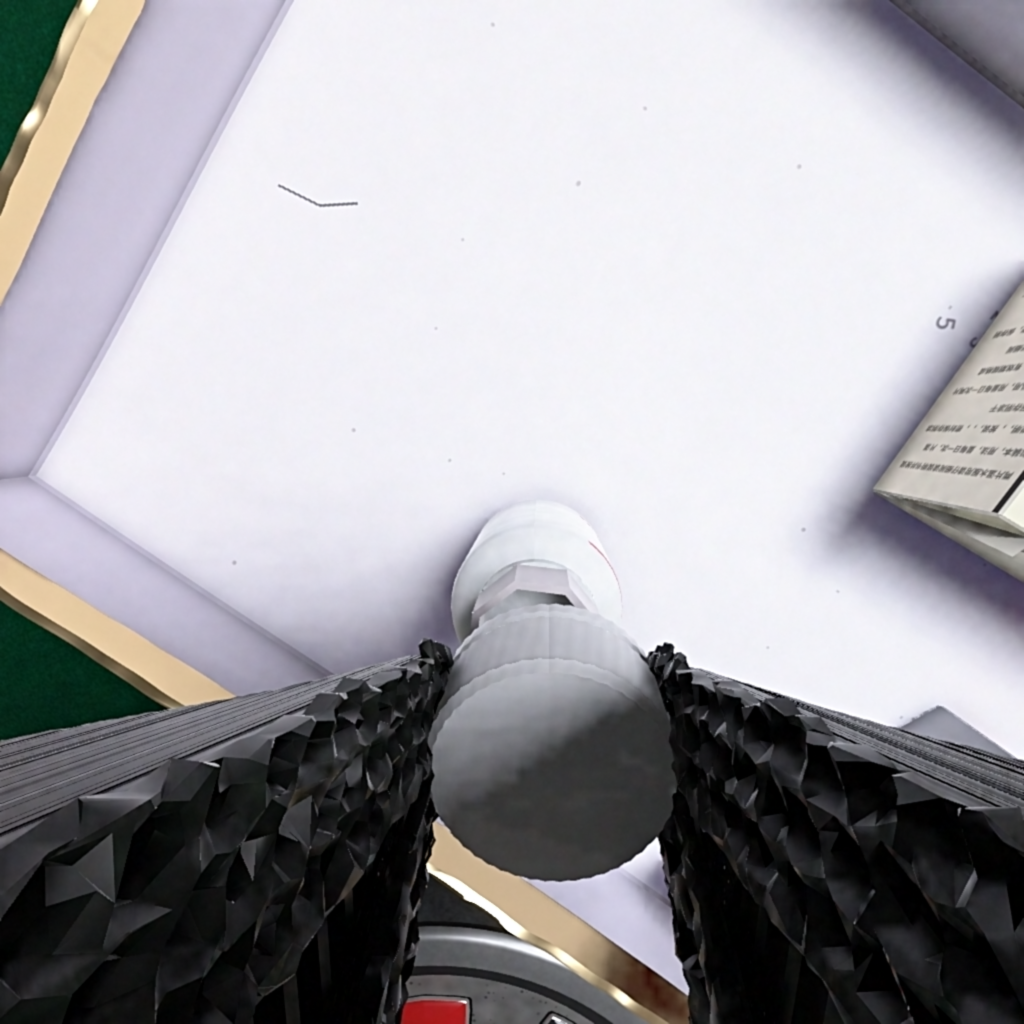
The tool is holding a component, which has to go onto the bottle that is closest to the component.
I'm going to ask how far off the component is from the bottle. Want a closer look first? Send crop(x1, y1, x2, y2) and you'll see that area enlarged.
crop(340, 500, 740, 900)
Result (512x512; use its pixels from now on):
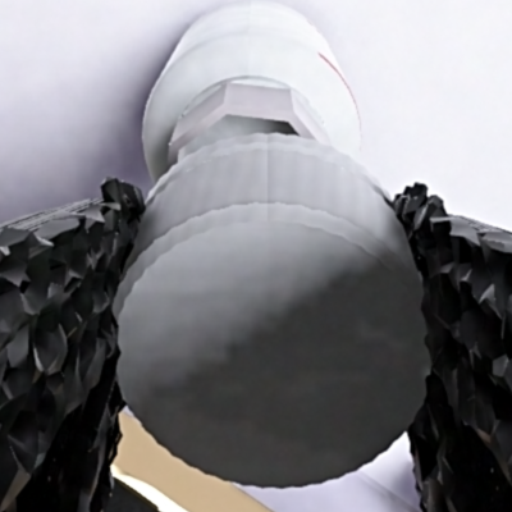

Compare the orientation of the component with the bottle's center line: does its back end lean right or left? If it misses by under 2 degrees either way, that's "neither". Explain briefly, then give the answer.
Leading end at (269, 258)
10 mm back along its center line: (269, 320)
If it were straight, that would be at (270, 313)
The difference has a component of 1.0 px left
At about 10.67 px/mm, that's 1.0 / 10.67 = 0.1 mm
Its back end leans asin(0.1 / 10) = 1° that way, so its leading end points right
So: neither

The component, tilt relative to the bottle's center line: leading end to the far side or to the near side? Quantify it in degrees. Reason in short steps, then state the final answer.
If it were straight, the component would be seen about 29° from end-on
It's seen about 33° from end-on
Its back end leans 33 - 29 = 4° to the far side, so its leading end points to the near side
So: 4 degrees to the near side
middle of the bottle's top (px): (249, 188)
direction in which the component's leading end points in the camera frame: [0.07, -0.24, 0.97]
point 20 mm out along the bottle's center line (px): (246, 264)
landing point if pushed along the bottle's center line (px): (267, 187)
